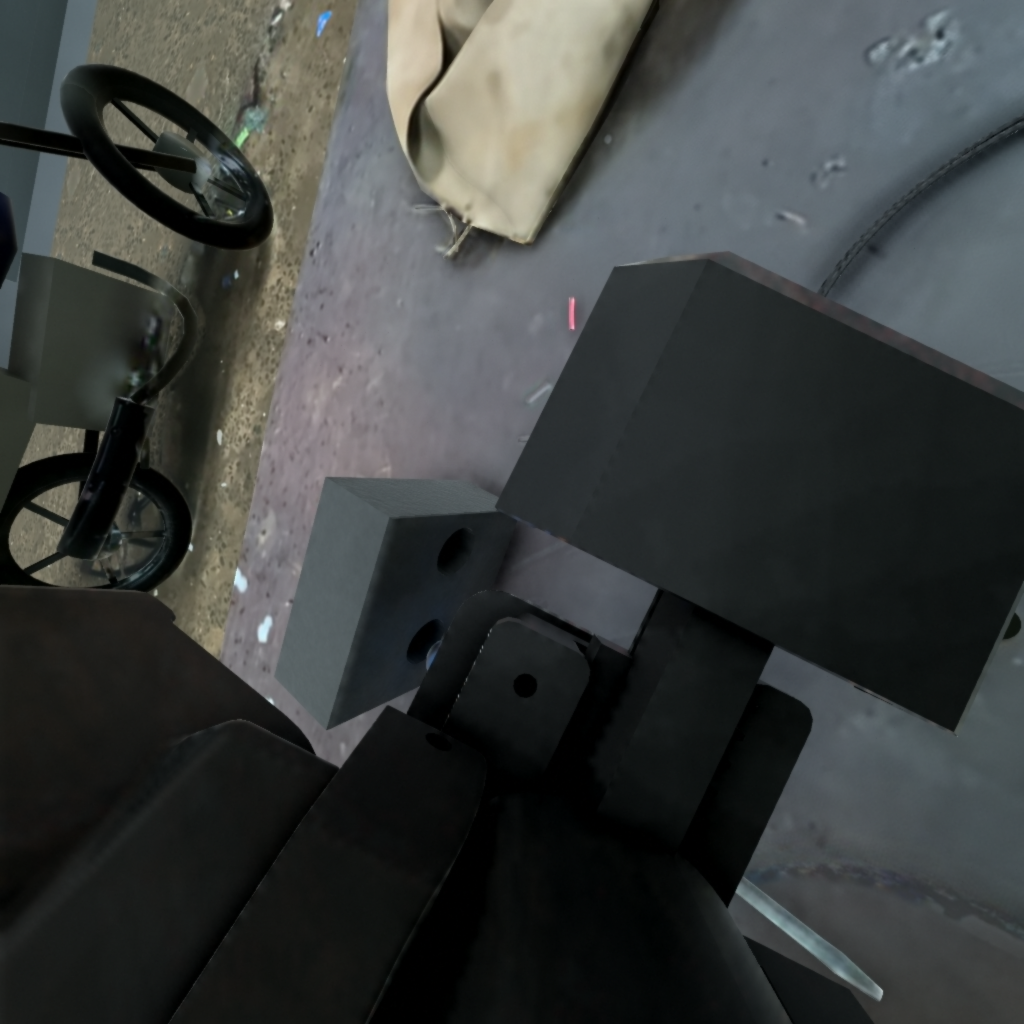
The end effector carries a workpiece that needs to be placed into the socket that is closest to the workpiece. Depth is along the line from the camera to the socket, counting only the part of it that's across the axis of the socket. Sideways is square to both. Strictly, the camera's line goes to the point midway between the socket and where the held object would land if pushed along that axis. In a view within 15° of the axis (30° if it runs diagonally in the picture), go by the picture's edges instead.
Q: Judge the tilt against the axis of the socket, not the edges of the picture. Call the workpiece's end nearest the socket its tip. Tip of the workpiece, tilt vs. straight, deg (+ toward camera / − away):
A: -4.0°
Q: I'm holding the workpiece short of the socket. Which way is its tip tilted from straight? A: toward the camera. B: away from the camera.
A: B
